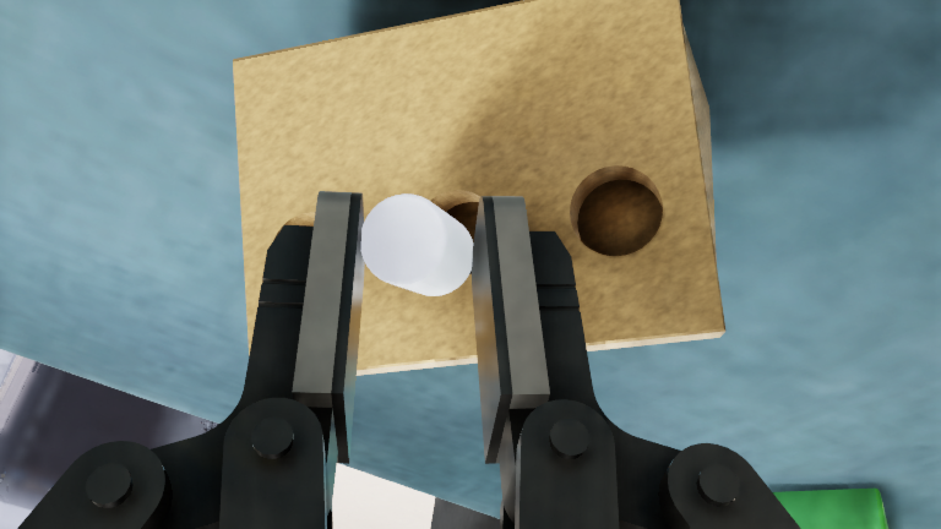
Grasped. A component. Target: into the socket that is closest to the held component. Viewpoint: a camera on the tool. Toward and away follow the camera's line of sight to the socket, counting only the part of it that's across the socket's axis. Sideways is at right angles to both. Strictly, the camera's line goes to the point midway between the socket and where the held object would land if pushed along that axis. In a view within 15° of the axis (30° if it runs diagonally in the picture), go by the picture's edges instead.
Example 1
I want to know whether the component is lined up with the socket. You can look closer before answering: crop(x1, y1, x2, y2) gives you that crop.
crop(270, 130, 540, 400)
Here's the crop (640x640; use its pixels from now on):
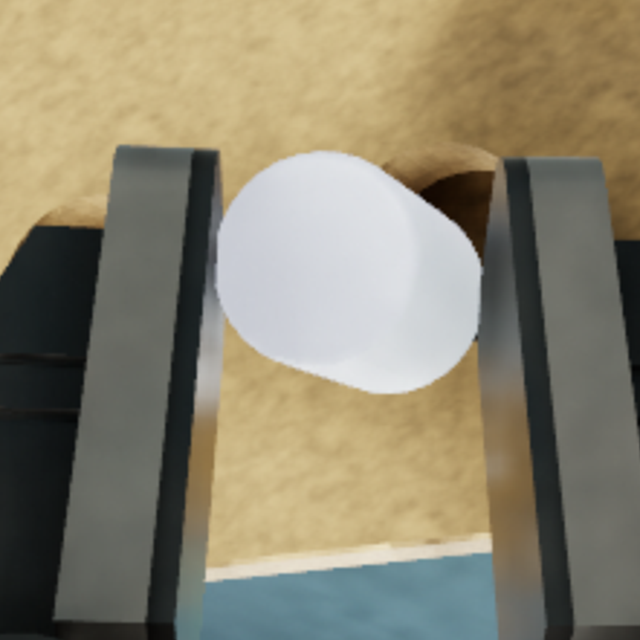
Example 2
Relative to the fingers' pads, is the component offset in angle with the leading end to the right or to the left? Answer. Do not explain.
Right
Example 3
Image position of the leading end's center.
[392, 297]
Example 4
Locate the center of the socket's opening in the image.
[440, 244]
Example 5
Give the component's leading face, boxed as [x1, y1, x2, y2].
[300, 202, 487, 394]
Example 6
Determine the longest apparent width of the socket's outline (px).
209 px
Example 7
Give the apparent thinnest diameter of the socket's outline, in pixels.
197 px
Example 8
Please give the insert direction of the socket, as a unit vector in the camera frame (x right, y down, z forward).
[0.24, 0.12, 0.96]
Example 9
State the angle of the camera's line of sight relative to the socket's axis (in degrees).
18 deg
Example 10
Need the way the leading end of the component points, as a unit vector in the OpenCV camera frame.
[0.24, 0.13, 0.96]
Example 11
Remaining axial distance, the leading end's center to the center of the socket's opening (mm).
6.9 mm
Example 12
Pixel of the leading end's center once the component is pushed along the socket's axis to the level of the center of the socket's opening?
[417, 309]
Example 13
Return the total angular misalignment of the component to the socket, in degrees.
1 deg
